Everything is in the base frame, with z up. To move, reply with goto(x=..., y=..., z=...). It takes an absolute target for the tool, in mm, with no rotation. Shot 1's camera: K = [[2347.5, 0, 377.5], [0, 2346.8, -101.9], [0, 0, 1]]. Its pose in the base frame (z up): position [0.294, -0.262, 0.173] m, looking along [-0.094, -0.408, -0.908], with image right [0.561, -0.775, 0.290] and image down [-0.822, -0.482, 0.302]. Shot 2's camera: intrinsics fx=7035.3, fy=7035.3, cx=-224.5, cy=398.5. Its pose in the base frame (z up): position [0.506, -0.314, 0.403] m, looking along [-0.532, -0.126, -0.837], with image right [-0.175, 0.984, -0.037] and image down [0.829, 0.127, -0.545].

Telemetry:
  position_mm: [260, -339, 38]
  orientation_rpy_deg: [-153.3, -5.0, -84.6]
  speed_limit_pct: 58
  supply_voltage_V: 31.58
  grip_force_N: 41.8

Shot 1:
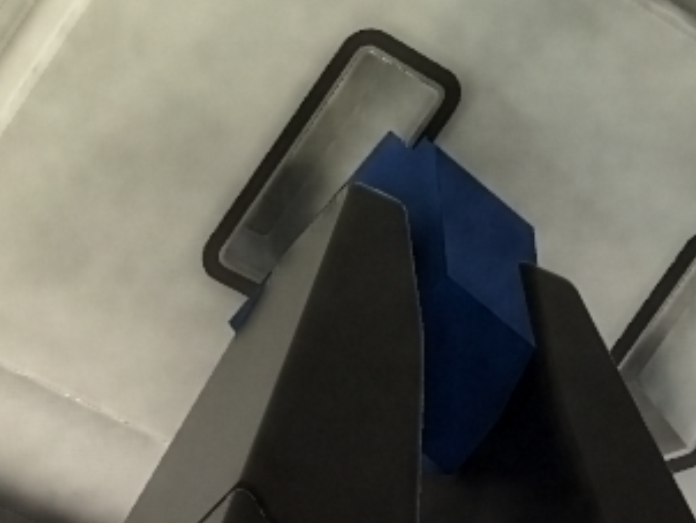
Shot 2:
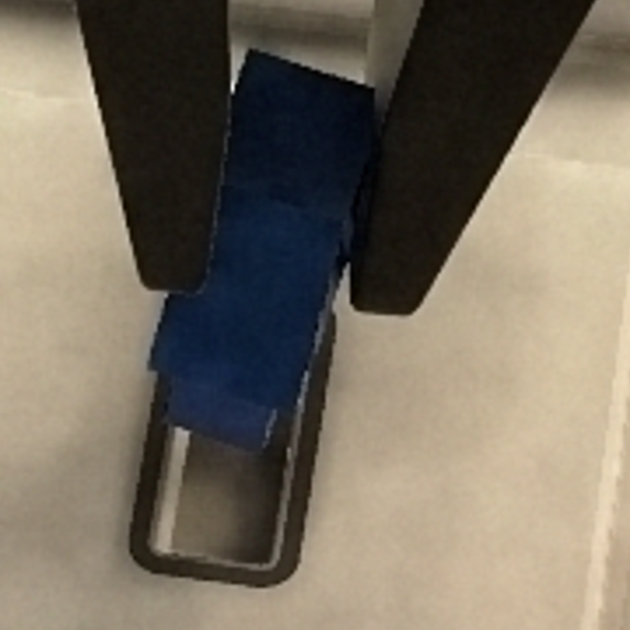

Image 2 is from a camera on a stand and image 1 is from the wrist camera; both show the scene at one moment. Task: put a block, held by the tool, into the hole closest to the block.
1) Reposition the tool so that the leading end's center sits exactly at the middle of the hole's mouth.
goto(x=262, y=-340, z=28)

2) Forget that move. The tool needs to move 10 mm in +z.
goto(x=260, y=-339, z=48)
